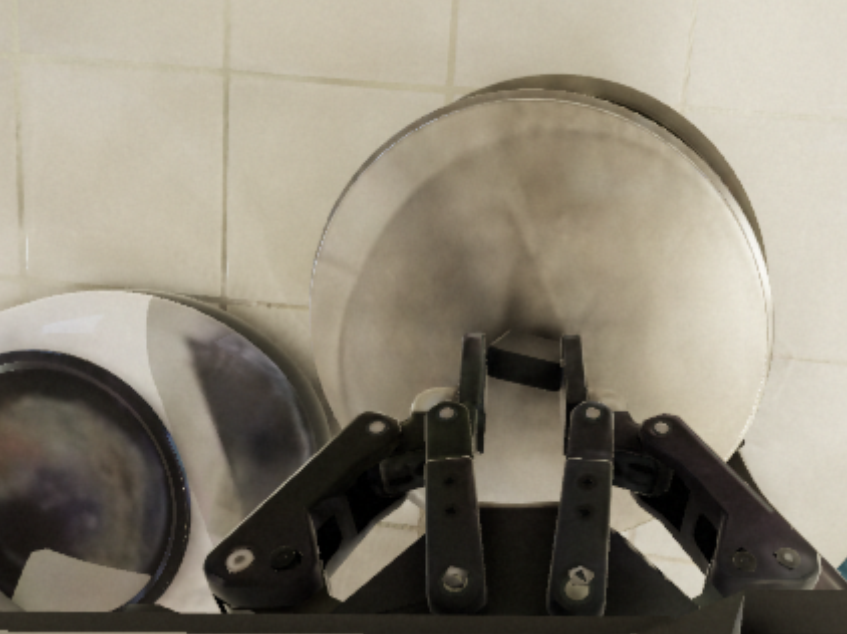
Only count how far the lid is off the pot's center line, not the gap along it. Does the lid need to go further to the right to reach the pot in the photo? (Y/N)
Y
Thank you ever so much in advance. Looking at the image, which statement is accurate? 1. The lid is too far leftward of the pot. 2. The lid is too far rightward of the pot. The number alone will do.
1
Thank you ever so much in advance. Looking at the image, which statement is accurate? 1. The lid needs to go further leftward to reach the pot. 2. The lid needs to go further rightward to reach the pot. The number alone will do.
2
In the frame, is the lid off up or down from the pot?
down
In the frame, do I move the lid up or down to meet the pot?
up
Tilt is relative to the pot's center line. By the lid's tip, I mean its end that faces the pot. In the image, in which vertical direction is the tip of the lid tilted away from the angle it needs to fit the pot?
Up
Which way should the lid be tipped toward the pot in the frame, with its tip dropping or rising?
dropping
